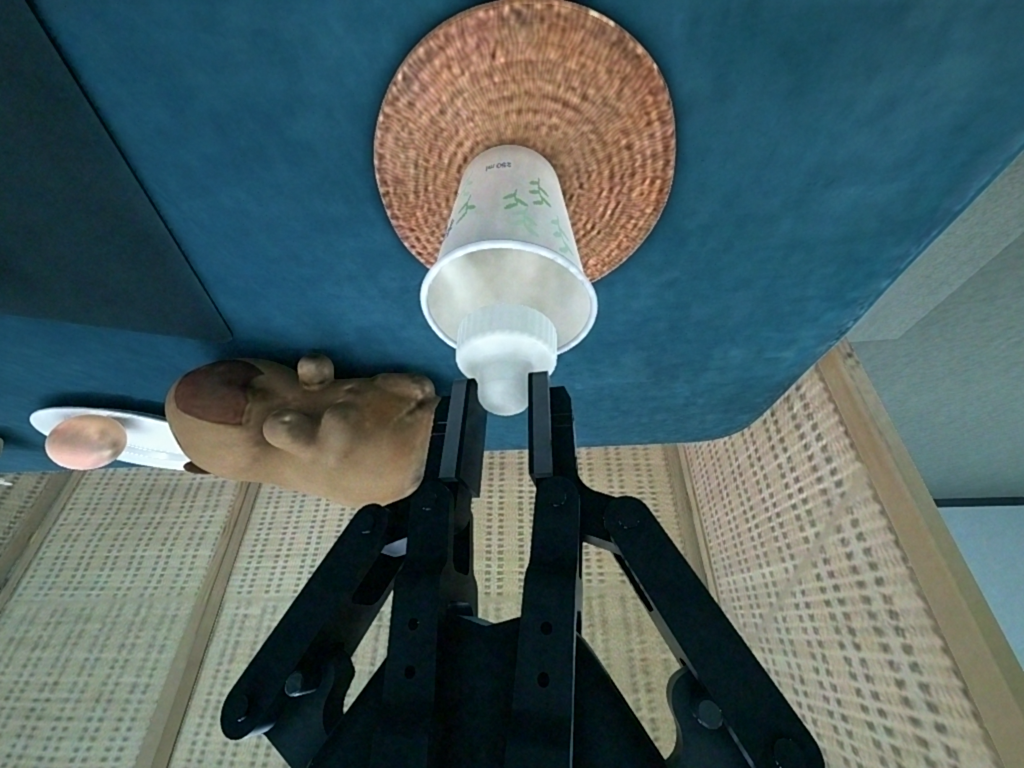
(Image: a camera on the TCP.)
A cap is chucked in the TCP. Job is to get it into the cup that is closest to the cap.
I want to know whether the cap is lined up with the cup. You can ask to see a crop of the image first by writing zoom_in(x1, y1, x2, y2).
zoom_in(320, 170, 620, 470)
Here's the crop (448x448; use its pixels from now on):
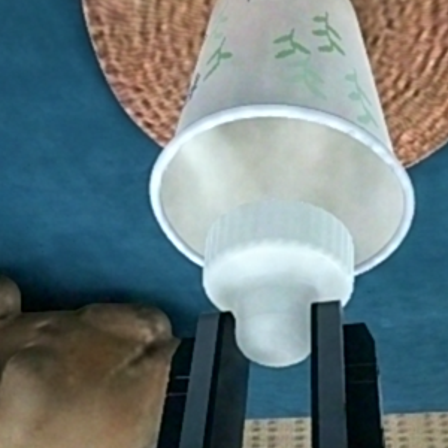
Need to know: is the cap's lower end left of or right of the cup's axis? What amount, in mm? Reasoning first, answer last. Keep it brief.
Leading end at [279, 249], cup at [284, 215]
Gap along the axis ≈ 14.4 mm
Pushed straight in, it lands at [280, 208]
Its miss has a component of 4.7 px left
Scale that way ≈ 3.58 px/mm
Offset = 4.7 / 3.58 = 1.3 mm
Final answer: 1.3 mm left
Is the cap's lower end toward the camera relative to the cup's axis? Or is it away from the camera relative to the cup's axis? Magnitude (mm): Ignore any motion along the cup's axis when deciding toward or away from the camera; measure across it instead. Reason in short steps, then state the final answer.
Leading end at [279, 249], cup at [284, 215]
Gap along the axis ≈ 14.4 mm
Pushed straight in, it lands at [280, 208]
Its miss has a component of 7.0 px toward the camera
Scale that way ≈ 2.42 px/mm
Offset = 7.0 / 2.42 = 2.9 mm
Final answer: 2.9 mm toward
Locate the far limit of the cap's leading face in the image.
[279, 291]
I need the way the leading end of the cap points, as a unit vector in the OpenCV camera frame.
[0.03, -0.85, 0.52]
